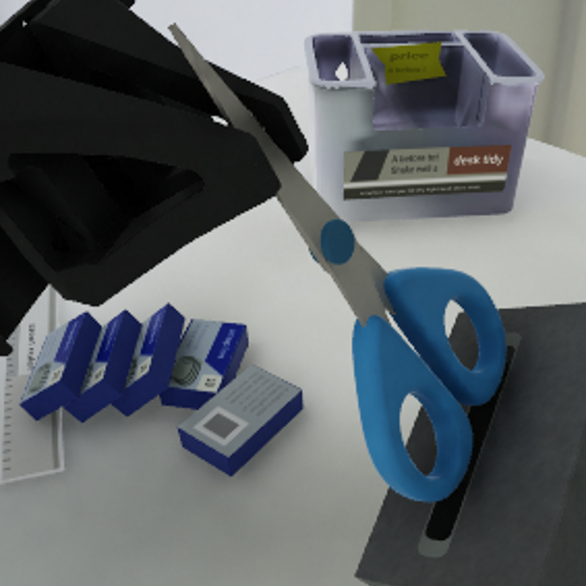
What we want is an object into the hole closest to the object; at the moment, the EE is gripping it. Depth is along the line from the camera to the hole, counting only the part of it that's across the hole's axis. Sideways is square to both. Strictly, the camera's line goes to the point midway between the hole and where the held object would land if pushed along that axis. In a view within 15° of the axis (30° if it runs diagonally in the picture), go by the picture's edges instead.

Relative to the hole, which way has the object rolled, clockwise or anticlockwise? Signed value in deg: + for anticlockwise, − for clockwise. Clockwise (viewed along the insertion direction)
0

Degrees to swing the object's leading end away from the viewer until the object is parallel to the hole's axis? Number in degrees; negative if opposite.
-2

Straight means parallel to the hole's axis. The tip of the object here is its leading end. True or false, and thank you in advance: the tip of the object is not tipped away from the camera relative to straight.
False

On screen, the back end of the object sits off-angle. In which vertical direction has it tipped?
Up

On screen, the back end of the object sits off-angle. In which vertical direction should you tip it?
Down

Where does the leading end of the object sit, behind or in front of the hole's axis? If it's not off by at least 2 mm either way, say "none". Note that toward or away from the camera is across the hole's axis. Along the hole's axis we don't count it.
none

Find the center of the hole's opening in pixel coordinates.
[471, 437]

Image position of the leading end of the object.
[475, 425]

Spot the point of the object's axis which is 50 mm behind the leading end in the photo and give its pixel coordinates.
[383, 310]

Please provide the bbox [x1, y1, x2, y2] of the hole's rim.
[427, 345, 512, 539]

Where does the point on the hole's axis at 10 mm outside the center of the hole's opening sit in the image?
[453, 420]

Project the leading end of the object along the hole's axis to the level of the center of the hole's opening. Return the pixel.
[482, 431]
